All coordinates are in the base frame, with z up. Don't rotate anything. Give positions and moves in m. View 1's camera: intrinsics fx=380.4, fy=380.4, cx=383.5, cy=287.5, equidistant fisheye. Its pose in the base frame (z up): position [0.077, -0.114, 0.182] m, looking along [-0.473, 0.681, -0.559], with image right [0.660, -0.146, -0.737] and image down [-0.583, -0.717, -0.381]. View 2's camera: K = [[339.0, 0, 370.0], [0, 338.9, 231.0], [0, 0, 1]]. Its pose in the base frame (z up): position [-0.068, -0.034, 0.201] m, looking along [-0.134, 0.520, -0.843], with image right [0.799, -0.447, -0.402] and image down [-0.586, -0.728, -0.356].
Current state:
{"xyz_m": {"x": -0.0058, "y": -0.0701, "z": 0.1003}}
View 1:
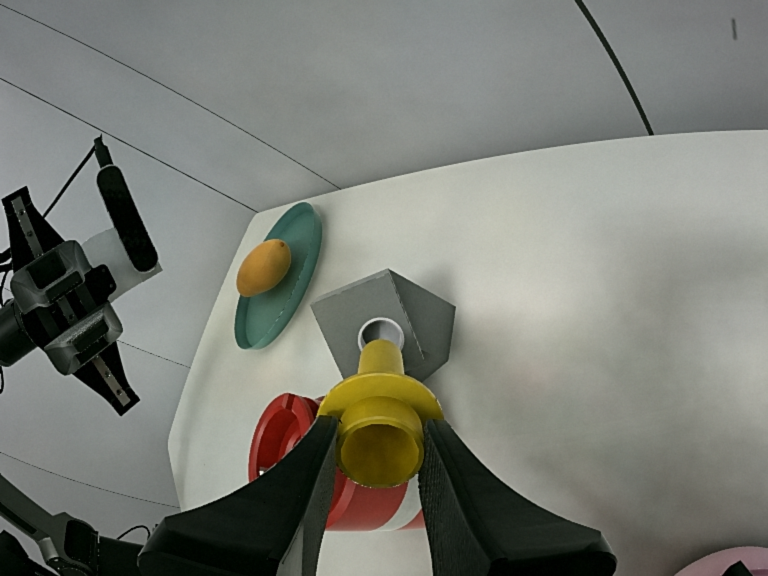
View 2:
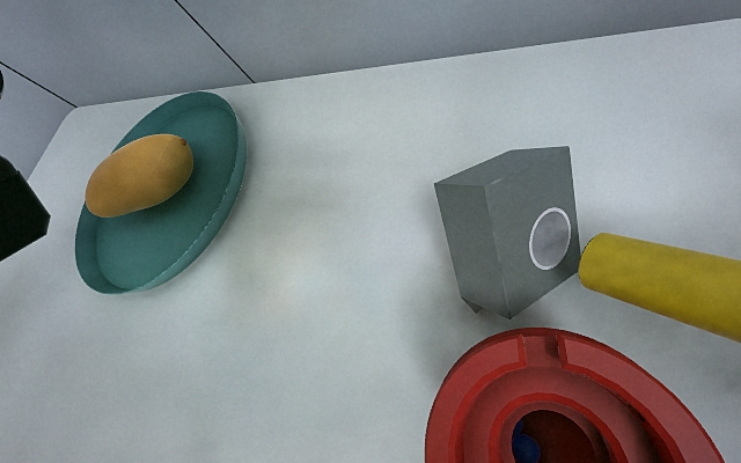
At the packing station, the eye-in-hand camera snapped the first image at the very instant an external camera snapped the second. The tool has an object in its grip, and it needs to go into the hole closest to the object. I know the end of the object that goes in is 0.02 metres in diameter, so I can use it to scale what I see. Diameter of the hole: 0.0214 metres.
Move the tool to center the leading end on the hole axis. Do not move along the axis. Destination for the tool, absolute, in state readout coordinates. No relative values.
{"x": -0.0031, "y": -0.0674, "z": 0.1024}
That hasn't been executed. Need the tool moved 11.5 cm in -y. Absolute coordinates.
{"x": -0.0058, "y": -0.1851, "z": 0.1003}
